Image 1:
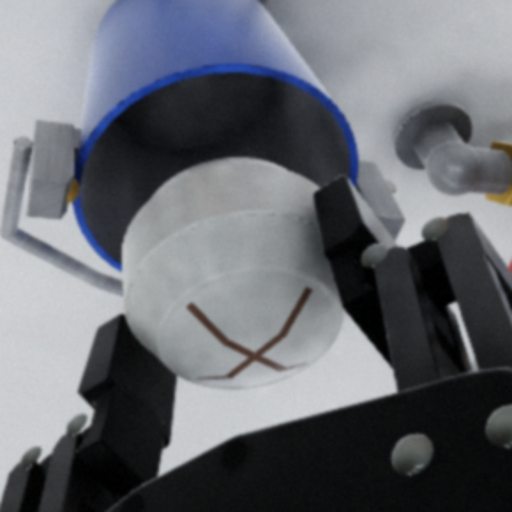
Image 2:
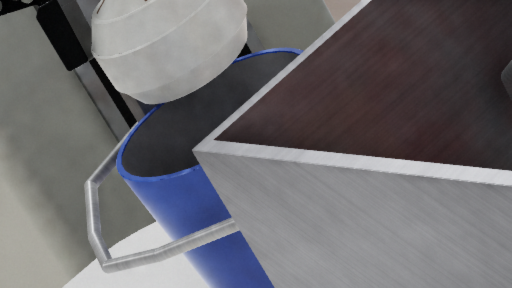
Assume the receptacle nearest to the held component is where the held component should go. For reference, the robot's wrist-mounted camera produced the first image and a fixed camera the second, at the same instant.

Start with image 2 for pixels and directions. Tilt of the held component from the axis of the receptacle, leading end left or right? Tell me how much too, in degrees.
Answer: right, 2.3°

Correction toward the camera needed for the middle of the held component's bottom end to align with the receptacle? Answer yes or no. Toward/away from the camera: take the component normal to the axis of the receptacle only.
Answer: yes

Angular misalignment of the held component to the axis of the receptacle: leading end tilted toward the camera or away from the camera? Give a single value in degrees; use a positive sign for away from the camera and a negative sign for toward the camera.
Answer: 0.3
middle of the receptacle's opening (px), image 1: (218, 189)
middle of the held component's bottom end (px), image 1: (227, 223)
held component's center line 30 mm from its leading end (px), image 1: (251, 338)
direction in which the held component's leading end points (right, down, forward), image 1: [-0.12, -0.59, 0.80]
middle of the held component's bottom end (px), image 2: (194, 67)
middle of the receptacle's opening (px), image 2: (213, 112)
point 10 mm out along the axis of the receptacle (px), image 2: (197, 84)
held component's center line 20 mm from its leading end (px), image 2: (158, 12)
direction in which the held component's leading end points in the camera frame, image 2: [0.50, 0.77, 0.39]
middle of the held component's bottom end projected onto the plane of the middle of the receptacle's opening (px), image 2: (217, 106)
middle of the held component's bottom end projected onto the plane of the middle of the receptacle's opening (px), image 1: (216, 180)
